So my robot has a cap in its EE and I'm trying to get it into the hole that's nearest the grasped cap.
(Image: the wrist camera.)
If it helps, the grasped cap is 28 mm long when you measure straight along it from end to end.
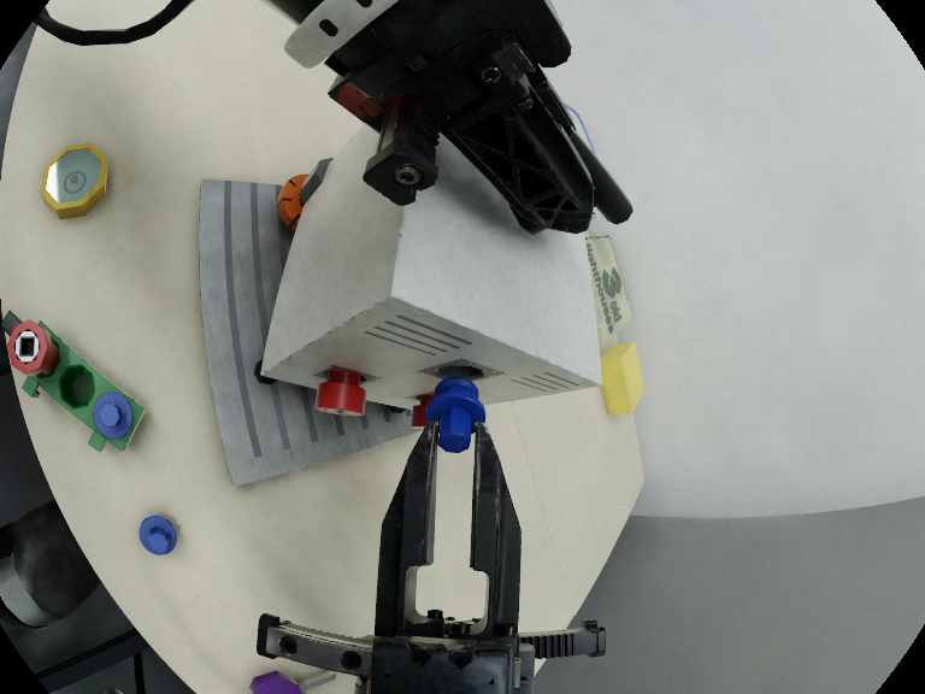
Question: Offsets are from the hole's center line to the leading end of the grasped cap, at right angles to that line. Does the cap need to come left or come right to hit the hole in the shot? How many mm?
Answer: Right, 1.0 mm
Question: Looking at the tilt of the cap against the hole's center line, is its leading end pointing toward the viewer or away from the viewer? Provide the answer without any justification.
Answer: away
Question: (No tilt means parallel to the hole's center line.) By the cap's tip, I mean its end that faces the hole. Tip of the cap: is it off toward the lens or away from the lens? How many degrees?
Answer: Away from the lens, 34°
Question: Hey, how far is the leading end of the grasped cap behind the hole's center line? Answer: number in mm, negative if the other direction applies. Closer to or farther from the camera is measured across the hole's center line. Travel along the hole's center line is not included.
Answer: -2.0
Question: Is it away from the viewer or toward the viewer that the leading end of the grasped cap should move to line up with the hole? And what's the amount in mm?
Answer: away, 2.0 mm
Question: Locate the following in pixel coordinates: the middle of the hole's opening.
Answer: (459,372)
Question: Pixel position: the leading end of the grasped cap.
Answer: (456,390)
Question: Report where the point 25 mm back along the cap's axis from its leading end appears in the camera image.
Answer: (454,437)
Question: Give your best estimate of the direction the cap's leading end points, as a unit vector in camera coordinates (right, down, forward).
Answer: [0.02, -0.59, 0.81]
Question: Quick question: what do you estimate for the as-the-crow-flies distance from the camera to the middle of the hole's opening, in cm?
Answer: 15.6 cm
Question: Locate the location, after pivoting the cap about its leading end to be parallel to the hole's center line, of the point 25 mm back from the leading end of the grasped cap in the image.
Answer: (454,451)
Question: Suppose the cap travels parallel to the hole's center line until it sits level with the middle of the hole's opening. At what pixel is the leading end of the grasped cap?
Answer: (457,370)
